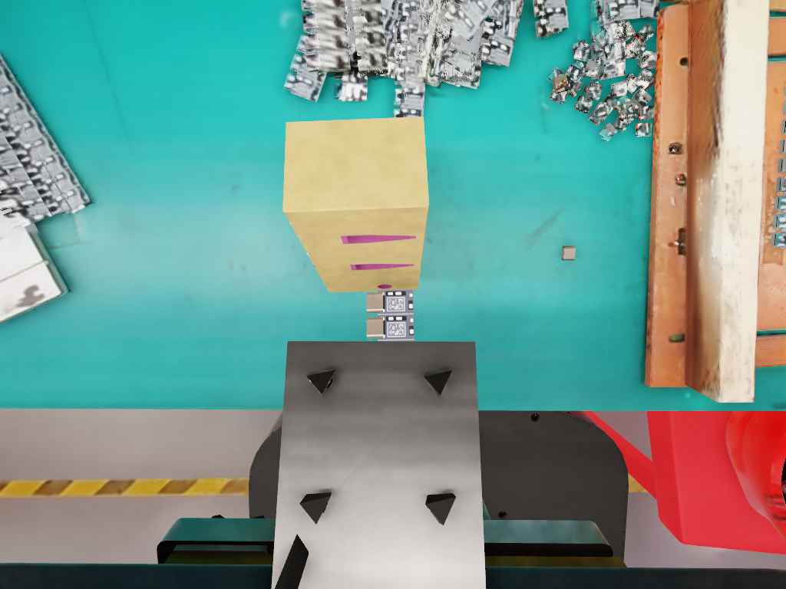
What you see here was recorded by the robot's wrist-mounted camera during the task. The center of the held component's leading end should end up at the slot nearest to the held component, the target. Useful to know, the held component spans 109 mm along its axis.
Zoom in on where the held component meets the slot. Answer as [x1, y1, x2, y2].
[340, 230, 450, 340]
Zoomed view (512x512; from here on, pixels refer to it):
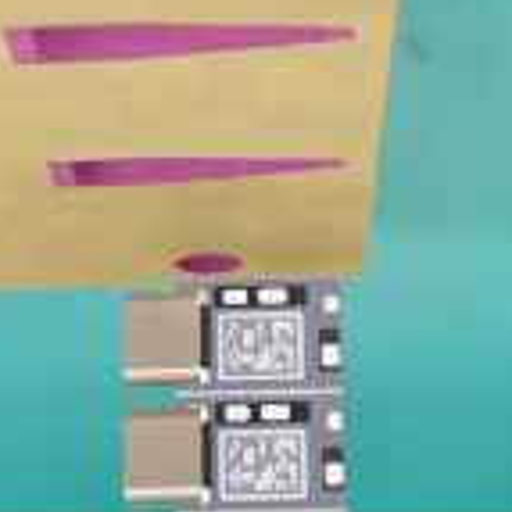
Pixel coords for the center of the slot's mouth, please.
(197, 169)
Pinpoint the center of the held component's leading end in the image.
(232, 279)
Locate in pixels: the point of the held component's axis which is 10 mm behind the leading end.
(235, 385)
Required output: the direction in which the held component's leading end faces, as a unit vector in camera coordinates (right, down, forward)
[-0.03, -0.96, 0.28]
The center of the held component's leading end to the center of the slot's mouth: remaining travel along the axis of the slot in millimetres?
11.5 mm
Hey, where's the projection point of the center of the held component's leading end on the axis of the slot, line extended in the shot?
(200, 286)
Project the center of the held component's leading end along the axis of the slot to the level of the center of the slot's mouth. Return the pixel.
(228, 161)
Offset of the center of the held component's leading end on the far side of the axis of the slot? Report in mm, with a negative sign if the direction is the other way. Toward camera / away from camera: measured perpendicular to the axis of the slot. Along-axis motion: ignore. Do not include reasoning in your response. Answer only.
-1.8
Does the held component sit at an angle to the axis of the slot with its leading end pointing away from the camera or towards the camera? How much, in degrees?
0°
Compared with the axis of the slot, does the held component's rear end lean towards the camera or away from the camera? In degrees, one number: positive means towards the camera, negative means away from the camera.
0
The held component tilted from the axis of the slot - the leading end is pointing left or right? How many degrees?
0°
